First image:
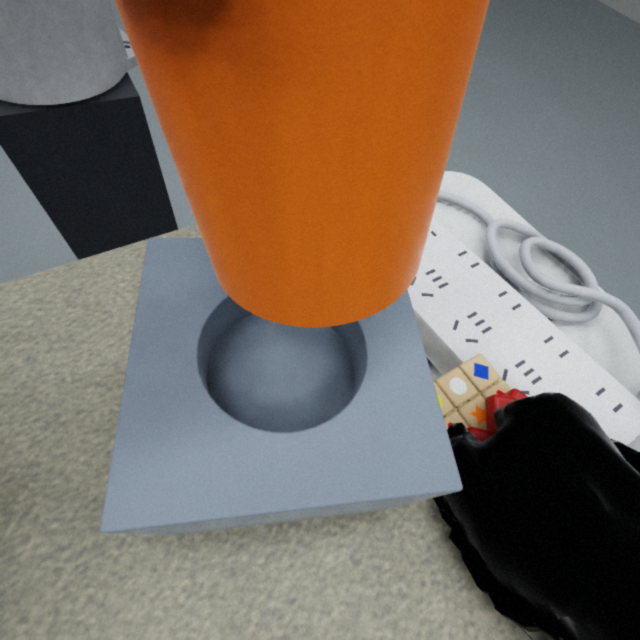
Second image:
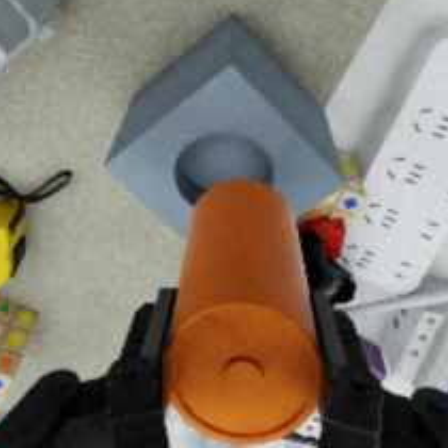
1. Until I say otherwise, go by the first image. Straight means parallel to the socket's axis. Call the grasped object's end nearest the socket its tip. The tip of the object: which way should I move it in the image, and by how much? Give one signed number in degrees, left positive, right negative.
9°
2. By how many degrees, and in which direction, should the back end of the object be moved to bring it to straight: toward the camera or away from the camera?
5°, toward the camera
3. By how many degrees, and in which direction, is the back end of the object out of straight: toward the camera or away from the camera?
5°, away from the camera
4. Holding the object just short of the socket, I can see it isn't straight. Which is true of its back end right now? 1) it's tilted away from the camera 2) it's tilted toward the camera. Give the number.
1
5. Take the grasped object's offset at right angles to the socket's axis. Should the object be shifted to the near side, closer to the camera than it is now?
Yes
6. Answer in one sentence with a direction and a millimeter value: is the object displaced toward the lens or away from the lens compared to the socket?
It is displaced 8 mm away from the lens.
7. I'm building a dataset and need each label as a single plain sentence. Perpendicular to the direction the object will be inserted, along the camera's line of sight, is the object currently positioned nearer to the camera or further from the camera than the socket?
It is positioned further from the camera.
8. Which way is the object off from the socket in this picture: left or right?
right
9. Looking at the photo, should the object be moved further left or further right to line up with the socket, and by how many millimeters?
Further left, 5 mm
